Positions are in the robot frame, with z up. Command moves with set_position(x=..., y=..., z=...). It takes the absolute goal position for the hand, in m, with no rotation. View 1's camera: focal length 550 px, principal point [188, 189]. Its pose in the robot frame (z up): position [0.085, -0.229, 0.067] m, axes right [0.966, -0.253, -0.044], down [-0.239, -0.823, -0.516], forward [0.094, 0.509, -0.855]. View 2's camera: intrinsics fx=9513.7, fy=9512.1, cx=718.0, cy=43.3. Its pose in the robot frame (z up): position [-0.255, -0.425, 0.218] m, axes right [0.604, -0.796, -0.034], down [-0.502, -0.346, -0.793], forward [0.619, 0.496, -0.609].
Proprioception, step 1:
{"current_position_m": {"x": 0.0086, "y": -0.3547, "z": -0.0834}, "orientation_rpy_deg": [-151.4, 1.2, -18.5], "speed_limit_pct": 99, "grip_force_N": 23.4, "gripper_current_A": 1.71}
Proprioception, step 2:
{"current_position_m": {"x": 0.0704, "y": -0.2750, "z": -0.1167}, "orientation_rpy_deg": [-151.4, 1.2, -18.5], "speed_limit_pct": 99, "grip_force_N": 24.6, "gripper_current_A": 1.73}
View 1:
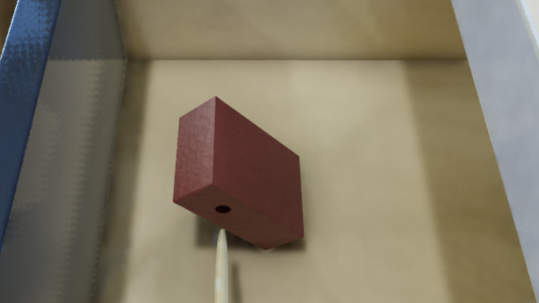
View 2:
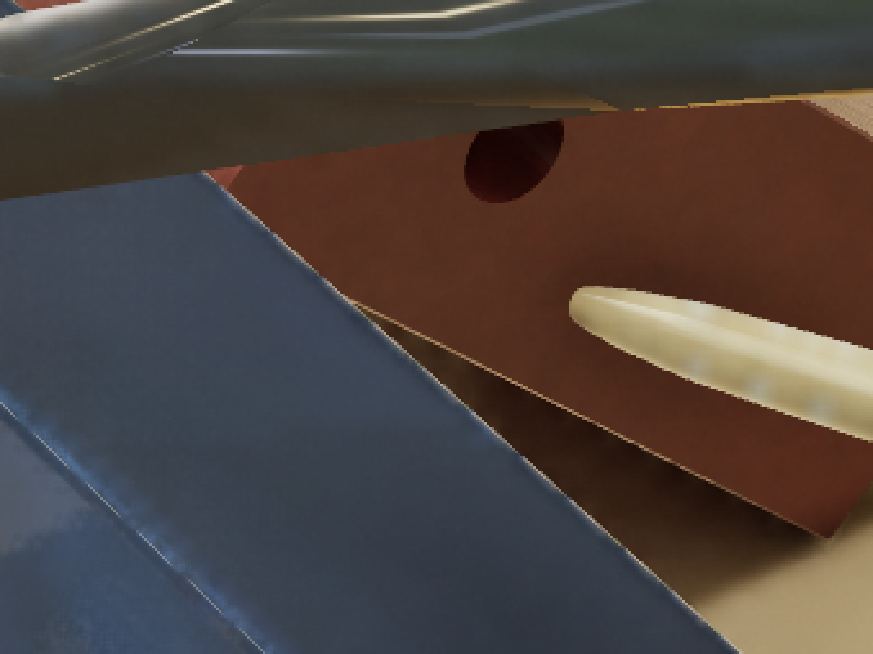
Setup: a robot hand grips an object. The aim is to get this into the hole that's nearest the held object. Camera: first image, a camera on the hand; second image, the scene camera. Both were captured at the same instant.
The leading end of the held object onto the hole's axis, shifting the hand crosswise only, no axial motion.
set_position(x=0.0704, y=-0.2750, z=-0.1082)
